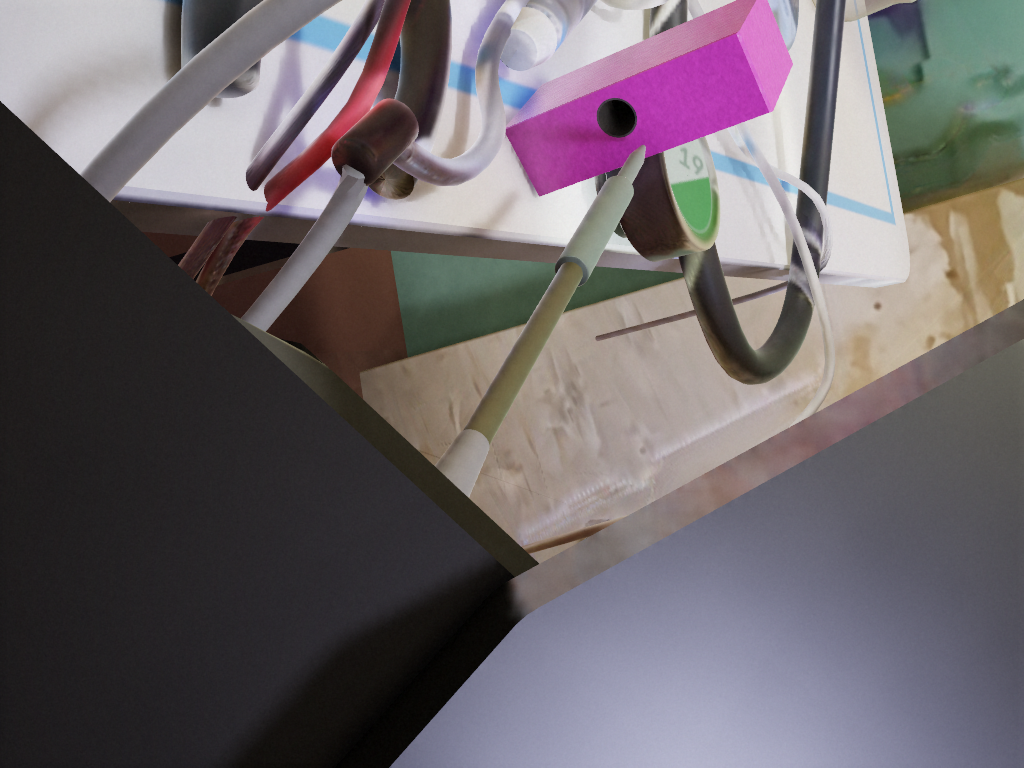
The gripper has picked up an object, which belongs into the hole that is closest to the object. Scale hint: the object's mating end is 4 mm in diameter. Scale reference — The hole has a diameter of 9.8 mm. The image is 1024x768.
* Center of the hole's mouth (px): (616, 117)
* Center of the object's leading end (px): (643, 147)
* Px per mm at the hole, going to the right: 3.8
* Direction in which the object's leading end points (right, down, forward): [0.31, -0.54, 0.78]
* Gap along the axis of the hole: 6 mm
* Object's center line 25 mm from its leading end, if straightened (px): (616, 190)
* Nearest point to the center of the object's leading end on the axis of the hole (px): (610, 127)
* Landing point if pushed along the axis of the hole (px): (649, 137)

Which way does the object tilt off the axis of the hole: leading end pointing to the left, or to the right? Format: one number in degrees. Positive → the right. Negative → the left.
-2

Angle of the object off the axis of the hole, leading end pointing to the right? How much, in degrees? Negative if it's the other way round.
-2

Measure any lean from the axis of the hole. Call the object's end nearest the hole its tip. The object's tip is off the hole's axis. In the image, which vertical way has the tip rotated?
Down

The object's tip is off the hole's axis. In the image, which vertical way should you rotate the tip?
Up

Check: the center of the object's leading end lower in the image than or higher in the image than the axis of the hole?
Lower

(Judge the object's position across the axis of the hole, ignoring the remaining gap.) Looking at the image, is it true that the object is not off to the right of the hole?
No
